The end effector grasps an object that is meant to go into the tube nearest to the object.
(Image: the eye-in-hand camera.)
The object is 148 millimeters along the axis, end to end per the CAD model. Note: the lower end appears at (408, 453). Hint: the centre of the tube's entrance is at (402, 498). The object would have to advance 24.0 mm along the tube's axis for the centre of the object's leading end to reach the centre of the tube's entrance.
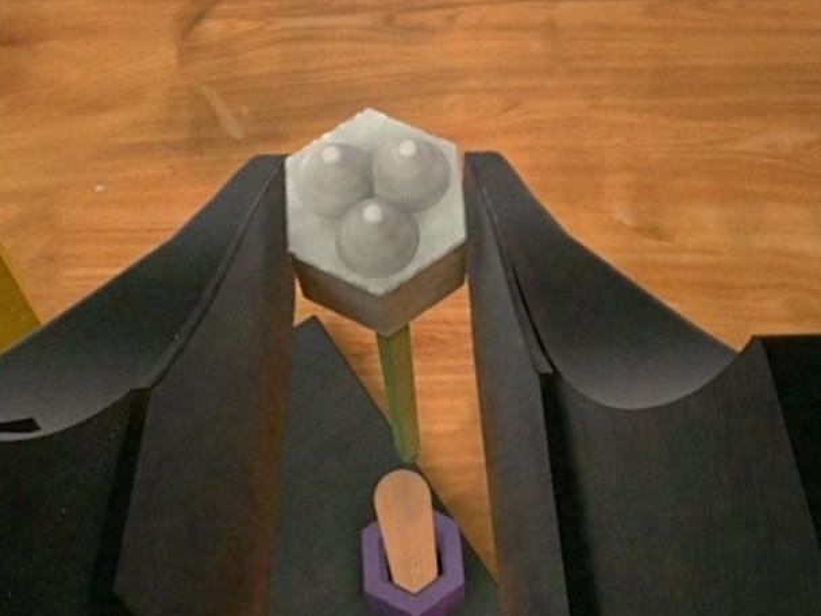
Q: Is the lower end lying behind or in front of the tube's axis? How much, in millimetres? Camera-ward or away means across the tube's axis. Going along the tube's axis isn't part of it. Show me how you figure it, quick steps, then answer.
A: Lower end at (408, 453), tube at (402, 498)
Gap along the axis ≈ 24.0 mm
Pushed straight in, it lands at (413, 486)
Its miss has a component of 9.8 px away from the viewer
Scale that way ≈ 4.51 px/mm
Offset = 9.8 / 4.51 = 2.2 mm
=> 2.2 mm behind
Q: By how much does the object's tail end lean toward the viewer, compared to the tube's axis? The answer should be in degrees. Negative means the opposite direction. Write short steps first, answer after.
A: If it were straight, the object would be seen about 18° from end-on
It's seen about 11° from end-on
Its tail end leans 18 - 11 = 7° toward the viewer, so its lower end points away from the viewer
=> 7
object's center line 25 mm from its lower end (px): (405, 427)
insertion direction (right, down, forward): [0.05, 0.59, 0.81]
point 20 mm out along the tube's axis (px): (398, 471)
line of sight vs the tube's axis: 16°
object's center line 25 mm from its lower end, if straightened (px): (403, 412)
